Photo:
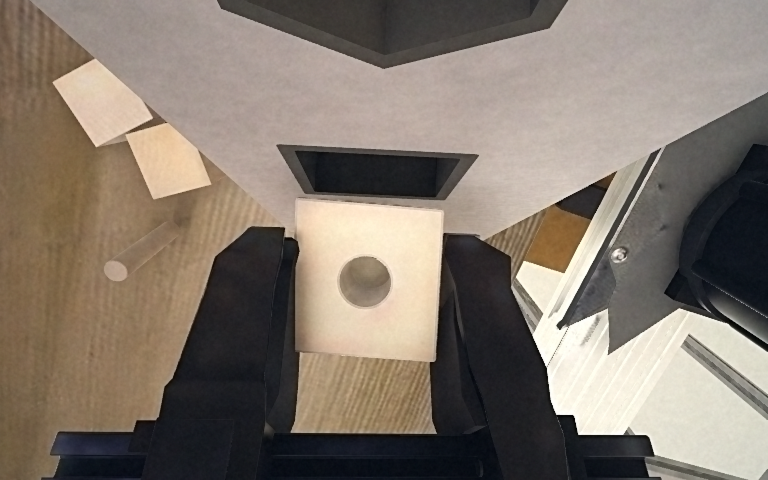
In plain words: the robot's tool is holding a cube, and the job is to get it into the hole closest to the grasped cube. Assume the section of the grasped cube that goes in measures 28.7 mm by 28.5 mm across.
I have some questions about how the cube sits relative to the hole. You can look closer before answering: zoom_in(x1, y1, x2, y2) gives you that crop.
zoom_in(200, 60, 520, 380)
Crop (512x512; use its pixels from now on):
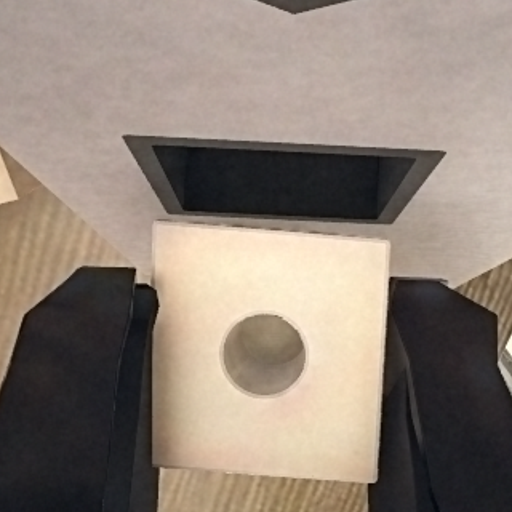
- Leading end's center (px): (278, 226)
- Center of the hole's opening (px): (282, 188)
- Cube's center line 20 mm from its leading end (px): (270, 368)
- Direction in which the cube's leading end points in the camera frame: [0.06, -0.99, -0.09]
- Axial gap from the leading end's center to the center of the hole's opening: 5 mm
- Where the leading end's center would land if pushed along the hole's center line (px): (280, 188)
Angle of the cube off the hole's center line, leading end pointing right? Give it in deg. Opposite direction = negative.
+0.9
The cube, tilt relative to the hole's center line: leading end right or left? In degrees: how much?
0.9 deg right
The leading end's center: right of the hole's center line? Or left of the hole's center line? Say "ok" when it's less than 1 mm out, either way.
ok
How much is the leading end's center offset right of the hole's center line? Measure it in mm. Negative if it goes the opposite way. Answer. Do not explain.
0
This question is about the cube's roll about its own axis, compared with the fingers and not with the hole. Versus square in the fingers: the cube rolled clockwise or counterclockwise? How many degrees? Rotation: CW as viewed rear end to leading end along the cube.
6.3 deg counterclockwise
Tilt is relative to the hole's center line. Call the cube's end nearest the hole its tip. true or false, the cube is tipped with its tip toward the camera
true
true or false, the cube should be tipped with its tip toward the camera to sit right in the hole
false
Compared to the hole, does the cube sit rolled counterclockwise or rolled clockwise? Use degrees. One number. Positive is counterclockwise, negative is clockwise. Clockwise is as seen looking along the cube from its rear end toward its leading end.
+3.8
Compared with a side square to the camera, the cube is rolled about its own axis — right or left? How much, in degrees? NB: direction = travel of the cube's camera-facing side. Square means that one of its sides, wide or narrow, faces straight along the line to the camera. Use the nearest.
3.6 deg left
